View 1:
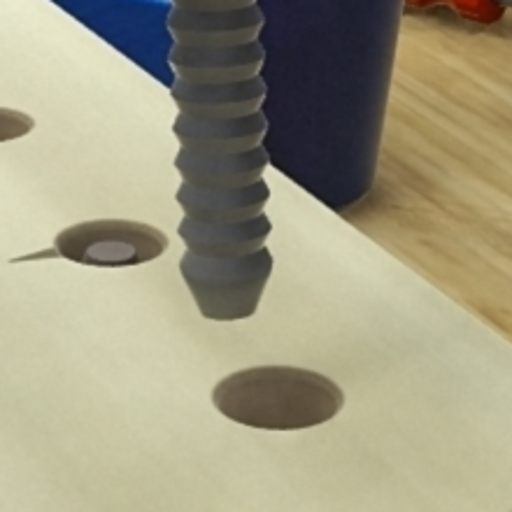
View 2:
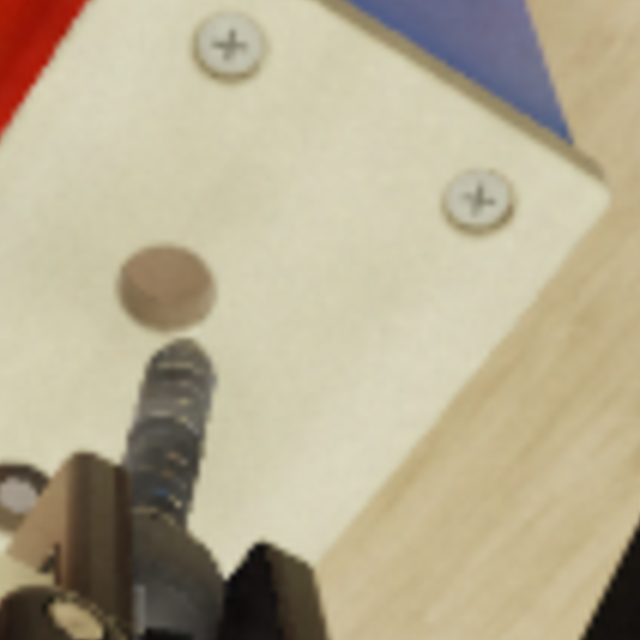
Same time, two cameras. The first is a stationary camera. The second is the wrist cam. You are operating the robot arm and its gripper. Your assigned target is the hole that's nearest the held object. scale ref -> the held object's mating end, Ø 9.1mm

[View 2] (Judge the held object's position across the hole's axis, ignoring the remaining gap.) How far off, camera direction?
3.6 mm too far from the camera.
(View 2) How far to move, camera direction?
3.6 mm toward the camera.
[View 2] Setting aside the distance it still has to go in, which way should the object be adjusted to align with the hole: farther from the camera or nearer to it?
Nearer
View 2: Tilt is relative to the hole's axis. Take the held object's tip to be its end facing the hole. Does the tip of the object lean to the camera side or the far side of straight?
It leans to the camera side, by 7°.
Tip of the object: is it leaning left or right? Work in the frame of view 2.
Right.
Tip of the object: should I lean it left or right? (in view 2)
Left.
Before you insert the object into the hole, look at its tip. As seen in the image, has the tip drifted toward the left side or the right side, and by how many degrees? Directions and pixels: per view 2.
The right side, 2 degrees
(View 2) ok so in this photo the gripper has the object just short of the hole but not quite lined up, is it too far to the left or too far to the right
too far to the right
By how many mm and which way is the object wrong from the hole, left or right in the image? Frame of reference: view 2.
3.8 mm right
